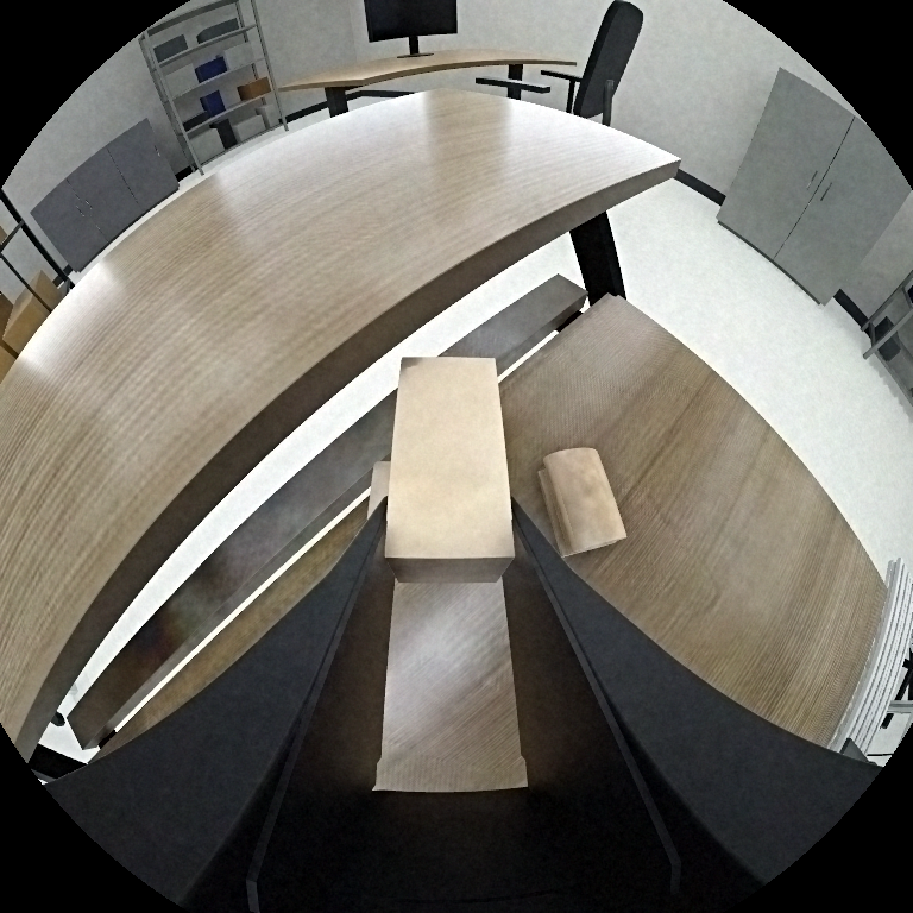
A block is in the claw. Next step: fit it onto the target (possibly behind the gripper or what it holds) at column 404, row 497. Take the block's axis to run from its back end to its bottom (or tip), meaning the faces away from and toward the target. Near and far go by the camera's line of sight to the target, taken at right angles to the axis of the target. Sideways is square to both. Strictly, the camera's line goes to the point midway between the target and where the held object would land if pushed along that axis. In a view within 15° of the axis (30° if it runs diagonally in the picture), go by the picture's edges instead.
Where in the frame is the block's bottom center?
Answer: (447, 489)
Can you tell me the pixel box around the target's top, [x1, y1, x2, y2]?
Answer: [364, 459, 442, 538]
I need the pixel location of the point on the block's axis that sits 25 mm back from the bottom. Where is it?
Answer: (448, 447)
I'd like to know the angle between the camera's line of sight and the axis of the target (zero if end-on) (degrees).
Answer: 18°
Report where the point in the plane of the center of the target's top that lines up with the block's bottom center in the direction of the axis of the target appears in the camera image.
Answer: (449, 506)
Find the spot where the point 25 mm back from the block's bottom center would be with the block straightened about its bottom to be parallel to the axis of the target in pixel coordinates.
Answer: (442, 460)
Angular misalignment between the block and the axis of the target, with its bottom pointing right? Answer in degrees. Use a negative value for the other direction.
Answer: -6
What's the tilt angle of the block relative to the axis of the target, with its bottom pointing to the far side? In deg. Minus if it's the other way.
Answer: -7
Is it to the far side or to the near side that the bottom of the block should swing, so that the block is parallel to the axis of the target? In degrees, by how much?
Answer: far side, 7°
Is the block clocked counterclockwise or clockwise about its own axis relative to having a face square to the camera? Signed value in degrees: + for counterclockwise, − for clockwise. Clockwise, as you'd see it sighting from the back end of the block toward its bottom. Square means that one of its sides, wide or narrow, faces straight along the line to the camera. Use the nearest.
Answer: 2
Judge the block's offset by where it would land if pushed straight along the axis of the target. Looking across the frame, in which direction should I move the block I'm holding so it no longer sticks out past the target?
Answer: To the left.
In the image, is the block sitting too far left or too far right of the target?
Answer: Right
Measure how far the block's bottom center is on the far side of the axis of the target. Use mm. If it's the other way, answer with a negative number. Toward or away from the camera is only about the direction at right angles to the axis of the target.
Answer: -9.5
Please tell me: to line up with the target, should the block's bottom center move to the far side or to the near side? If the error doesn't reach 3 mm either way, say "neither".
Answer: far side
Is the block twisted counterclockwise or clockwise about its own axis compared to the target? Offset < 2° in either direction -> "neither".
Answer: counterclockwise
